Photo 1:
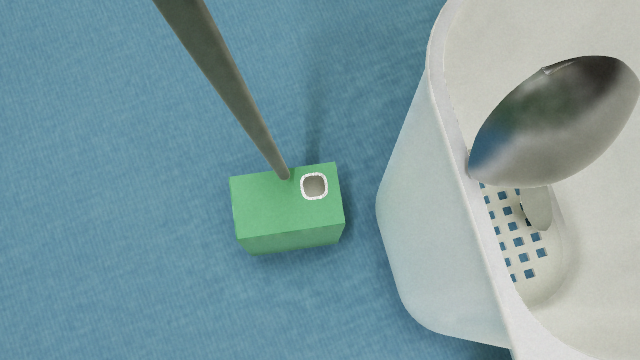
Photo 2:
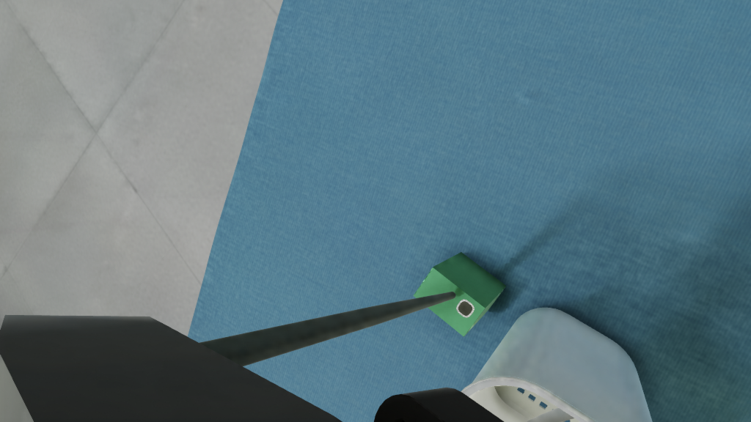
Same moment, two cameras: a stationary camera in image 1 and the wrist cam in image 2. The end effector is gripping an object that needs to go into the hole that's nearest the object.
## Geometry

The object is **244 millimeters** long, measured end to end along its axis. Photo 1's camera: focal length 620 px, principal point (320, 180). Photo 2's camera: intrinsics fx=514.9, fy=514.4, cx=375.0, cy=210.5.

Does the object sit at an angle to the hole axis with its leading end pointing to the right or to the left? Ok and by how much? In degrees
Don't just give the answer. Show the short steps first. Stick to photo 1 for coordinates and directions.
Leading end at (284, 175)
50 mm back along its center line: (245, 109)
If it were straight, that would be at (275, 122)
The difference has a component of 30.9 px to the left
At about 4.91 px/mm, that's 30.9 / 4.91 = 6.3 mm
Its rear end leans asin(6.3 / 50) = 7° that way, so its leading end points to the right
So: Right, 7°
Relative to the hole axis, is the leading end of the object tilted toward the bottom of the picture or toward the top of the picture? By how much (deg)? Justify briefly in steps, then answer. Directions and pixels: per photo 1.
Leading end at (284, 175)
50 mm back along its center line: (245, 109)
If it were straight, that would be at (275, 122)
The difference has a component of 12.9 px toward the top of the picture
At about 4.69 px/mm, that's 12.9 / 4.69 = 2.8 mm
Its rear end leans asin(2.8 / 50) = 3° that way, so its leading end points toward the bottom of the picture
So: Down, 3°
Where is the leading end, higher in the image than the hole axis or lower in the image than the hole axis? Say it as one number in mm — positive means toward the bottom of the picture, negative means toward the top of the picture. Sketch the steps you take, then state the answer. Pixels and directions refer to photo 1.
Leading end at (284, 175), hole at (314, 186)
Gap along the axis ≈ 4.8 mm
Pushed straight in, it lands at (285, 179)
Its miss has a component of 6.9 px toward the top of the picture
Scale that way ≈ 3.38 px/mm
Offset = 6.9 / 3.38 = 2.0 mm
So: -2.0
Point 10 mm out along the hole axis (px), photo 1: (314, 178)
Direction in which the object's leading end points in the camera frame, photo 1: [0.11, 0.26, 0.96]
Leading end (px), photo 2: (452, 295)
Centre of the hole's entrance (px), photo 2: (465, 308)
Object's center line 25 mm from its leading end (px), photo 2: (433, 300)
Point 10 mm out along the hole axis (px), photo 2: (459, 313)
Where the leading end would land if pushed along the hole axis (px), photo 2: (455, 292)
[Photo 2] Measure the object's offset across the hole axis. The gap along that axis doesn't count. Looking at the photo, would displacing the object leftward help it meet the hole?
No
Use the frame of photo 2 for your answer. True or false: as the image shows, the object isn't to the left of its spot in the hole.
False
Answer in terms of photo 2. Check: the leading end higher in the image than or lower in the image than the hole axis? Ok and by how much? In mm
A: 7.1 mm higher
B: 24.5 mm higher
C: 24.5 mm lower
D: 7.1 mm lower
A
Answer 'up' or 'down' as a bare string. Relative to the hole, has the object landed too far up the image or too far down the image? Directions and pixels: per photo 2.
up
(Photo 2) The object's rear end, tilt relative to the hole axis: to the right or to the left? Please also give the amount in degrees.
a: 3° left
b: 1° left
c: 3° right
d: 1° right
a
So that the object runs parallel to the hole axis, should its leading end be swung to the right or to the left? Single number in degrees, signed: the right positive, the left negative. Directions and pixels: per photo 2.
-3
